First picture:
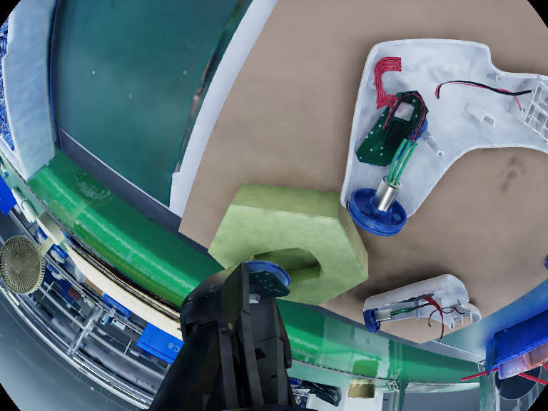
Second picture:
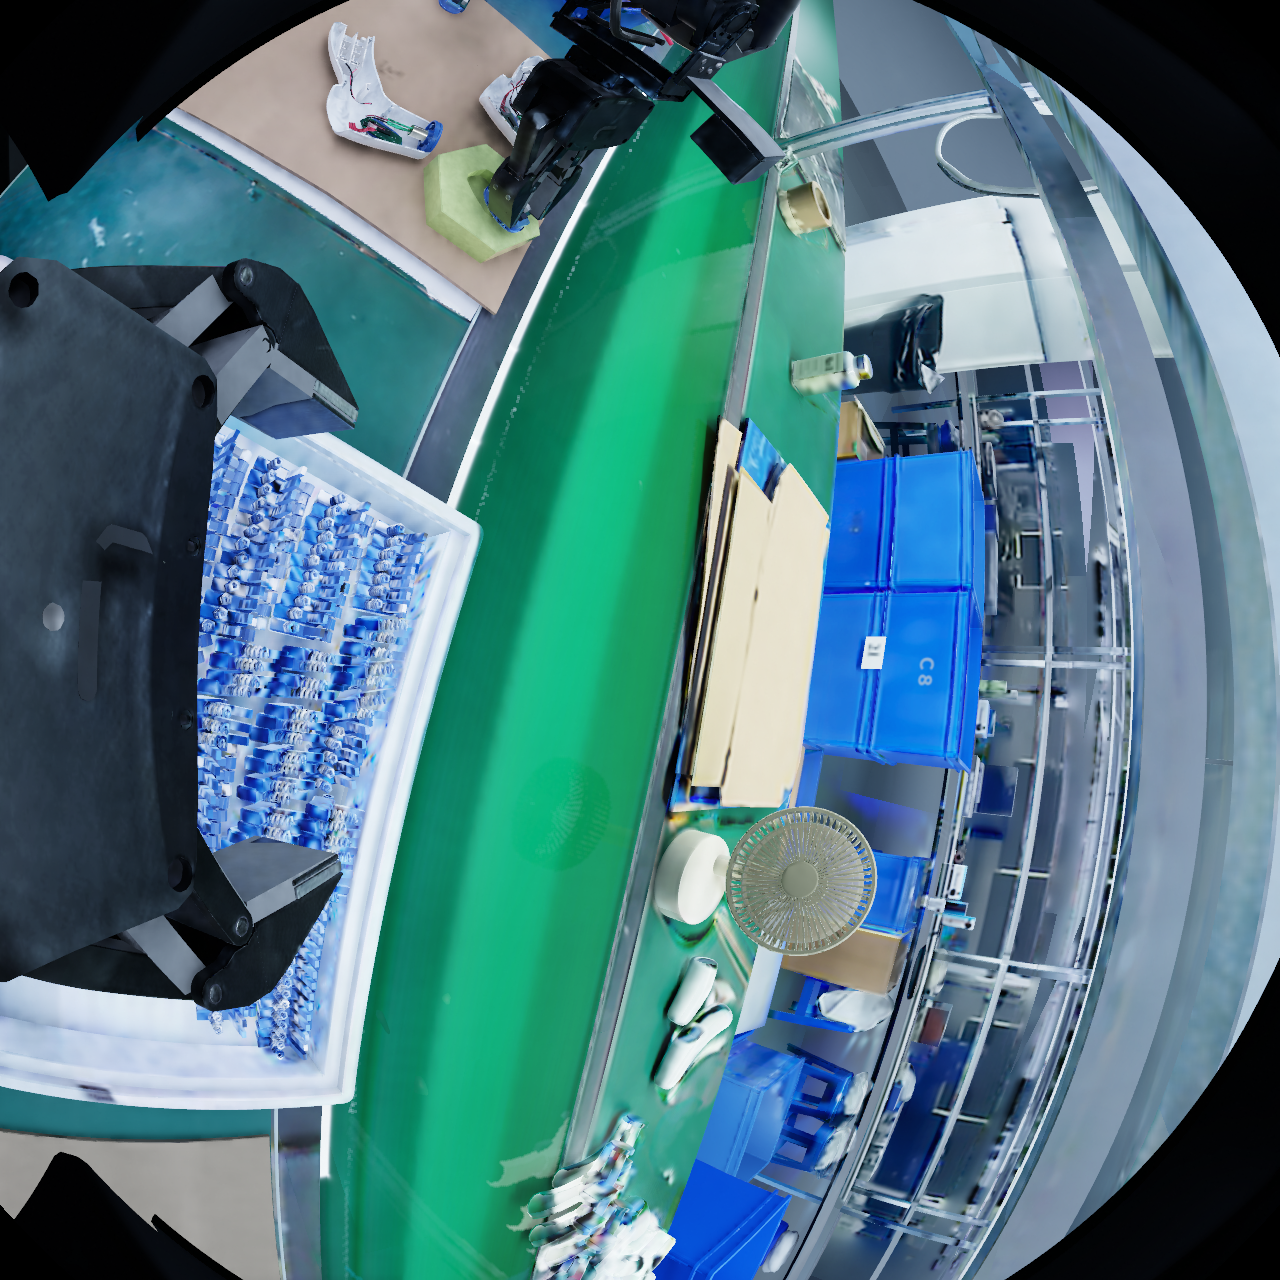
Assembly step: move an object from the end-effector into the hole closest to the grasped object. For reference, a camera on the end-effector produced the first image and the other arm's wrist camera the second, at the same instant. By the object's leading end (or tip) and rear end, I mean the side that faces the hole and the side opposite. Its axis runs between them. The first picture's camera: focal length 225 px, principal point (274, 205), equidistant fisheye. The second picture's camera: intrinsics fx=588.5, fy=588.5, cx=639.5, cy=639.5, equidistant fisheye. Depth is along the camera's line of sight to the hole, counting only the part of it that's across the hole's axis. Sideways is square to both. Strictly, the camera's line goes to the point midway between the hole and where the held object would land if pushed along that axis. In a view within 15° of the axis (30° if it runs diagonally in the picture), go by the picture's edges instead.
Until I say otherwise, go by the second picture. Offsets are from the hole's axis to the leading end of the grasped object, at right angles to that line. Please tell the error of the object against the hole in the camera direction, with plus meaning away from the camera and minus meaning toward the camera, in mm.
-7.3 mm
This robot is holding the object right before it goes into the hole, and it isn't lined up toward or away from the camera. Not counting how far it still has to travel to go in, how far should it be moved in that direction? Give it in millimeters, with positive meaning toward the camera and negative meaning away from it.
-7.3 mm
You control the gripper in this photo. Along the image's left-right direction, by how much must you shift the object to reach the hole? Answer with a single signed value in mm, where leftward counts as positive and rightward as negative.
+16.7 mm
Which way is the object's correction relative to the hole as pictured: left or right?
Left
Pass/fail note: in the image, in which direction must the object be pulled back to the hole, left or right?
Left
